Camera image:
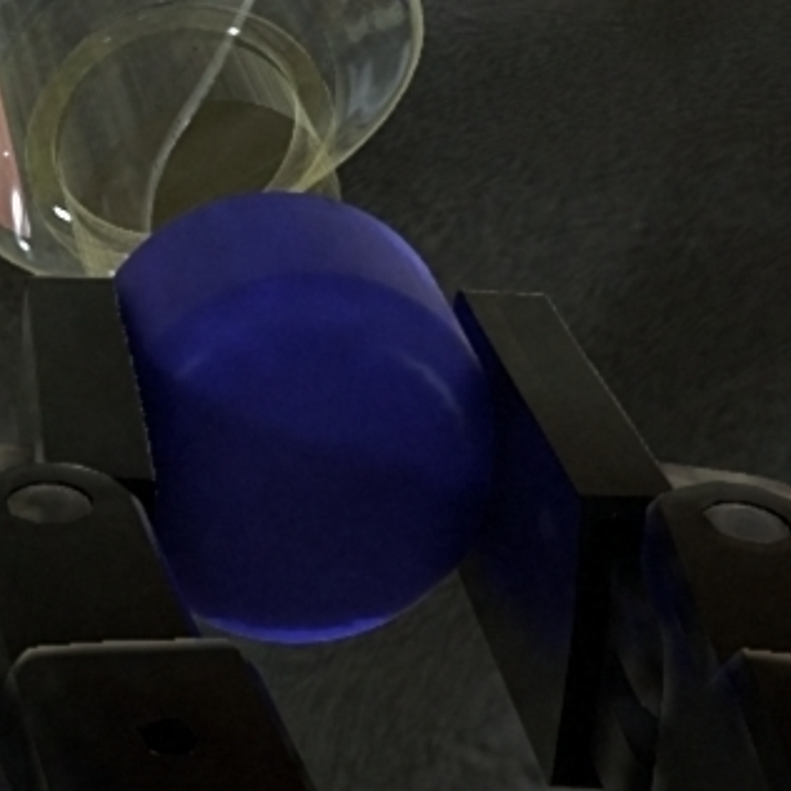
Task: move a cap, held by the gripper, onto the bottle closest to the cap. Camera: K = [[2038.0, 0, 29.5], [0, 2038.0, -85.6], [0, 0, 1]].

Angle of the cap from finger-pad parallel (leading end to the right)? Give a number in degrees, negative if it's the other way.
-2
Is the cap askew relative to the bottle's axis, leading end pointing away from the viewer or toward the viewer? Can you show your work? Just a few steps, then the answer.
If it were straight, the cap would be seen about 37° from end-on
It's seen about 28° from end-on
Its tail end leans 37 - 28 = 9° toward the viewer, so its leading end points away from the viewer
Answer: away
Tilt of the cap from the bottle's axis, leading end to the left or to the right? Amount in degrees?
0°
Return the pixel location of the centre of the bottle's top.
(210, 220)
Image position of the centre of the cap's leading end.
(267, 363)
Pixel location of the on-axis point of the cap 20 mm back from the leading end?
(312, 485)
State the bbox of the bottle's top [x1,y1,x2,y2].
[75, 100, 342, 335]
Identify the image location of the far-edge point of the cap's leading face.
(326, 518)
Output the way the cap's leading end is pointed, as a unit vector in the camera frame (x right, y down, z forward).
[-0.05, -0.24, 0.97]
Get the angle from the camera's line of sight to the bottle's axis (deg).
33°
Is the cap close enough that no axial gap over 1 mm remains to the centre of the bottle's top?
no
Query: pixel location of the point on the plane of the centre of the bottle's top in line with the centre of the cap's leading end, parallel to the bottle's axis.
(214, 224)
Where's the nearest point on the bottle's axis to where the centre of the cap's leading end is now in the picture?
(262, 360)
